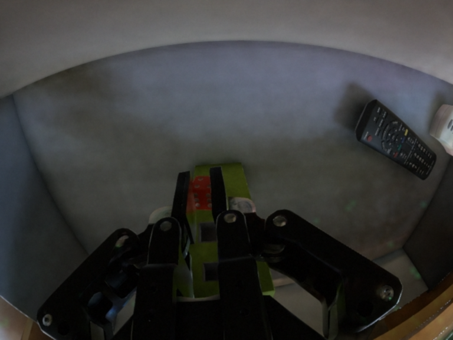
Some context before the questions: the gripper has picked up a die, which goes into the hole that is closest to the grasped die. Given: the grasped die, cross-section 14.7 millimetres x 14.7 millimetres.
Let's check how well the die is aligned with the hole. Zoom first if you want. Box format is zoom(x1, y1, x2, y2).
zoom(170, 170, 270, 270)
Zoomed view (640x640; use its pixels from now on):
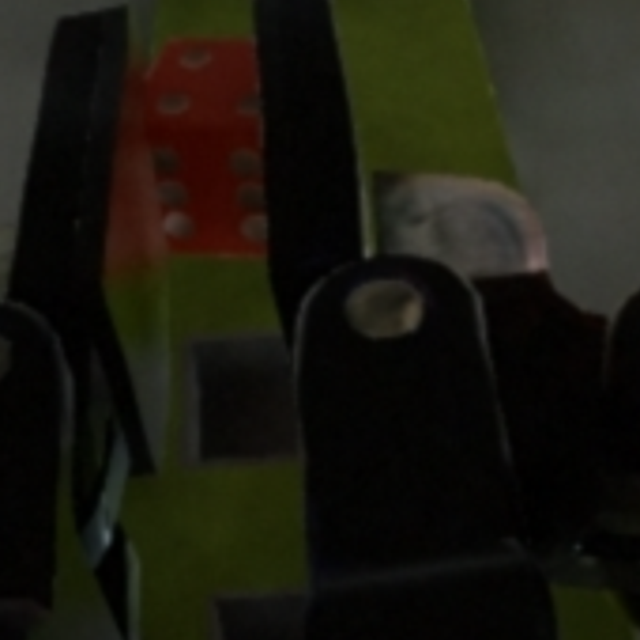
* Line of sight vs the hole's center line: 42°
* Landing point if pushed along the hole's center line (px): (266, 396)
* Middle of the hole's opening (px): (269, 393)
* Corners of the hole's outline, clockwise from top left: (191, 341), (344, 330), (356, 449), (189, 461)
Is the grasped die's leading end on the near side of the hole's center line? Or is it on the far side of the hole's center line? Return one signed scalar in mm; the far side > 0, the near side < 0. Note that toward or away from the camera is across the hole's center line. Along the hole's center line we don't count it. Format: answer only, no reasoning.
-0.3
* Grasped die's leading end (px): (244, 208)
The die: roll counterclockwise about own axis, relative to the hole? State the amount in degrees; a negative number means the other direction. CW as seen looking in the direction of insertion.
-14
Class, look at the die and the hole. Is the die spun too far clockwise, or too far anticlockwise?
clockwise
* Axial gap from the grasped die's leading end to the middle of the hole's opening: 26.8 mm
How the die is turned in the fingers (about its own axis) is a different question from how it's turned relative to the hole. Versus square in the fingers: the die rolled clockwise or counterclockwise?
Clockwise
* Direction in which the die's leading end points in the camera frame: [0.10, 0.86, 0.50]
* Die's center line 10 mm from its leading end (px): (227, 122)
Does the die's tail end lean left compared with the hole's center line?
Yes
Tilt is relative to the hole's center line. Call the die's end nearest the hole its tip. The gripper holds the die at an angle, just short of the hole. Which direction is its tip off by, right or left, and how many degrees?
Right, 4 degrees
